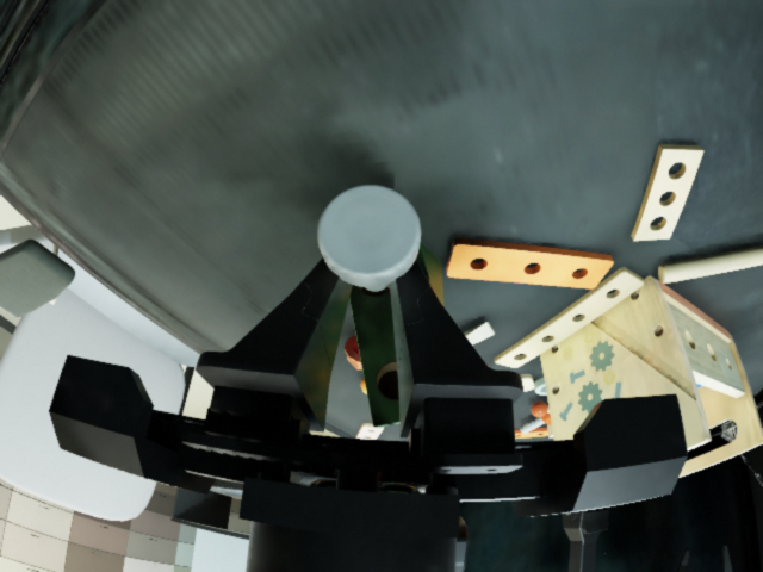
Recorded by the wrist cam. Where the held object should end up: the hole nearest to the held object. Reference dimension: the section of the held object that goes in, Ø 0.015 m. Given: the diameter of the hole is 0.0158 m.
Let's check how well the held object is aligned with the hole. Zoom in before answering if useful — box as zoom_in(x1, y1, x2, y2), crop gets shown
zoom_in(300, 190, 440, 330)
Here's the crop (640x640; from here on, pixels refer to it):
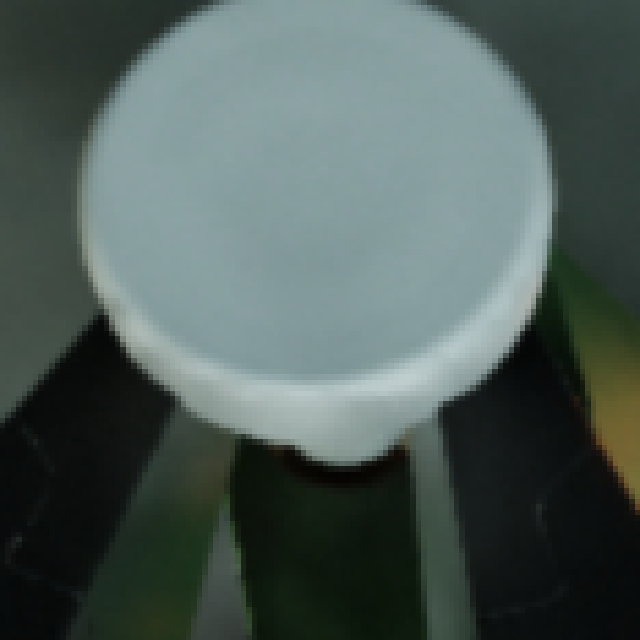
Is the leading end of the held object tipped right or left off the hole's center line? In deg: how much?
Right, 1.6 deg
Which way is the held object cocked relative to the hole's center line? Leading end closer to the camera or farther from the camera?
Farther
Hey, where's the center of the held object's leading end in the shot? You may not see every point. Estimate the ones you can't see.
(344, 397)
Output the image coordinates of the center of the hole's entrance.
(342, 409)
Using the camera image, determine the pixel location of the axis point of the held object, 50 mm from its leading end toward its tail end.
(315, 198)
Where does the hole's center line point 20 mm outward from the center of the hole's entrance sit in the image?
(337, 322)
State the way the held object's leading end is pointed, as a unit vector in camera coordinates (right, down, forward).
[0.03, 0.26, 0.97]
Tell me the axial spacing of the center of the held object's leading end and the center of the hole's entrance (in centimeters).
0.26 cm
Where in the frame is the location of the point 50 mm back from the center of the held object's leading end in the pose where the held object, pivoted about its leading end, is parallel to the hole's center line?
(331, 123)
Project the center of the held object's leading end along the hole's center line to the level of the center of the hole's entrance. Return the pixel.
(345, 407)
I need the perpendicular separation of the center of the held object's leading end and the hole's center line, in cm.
0.04 cm
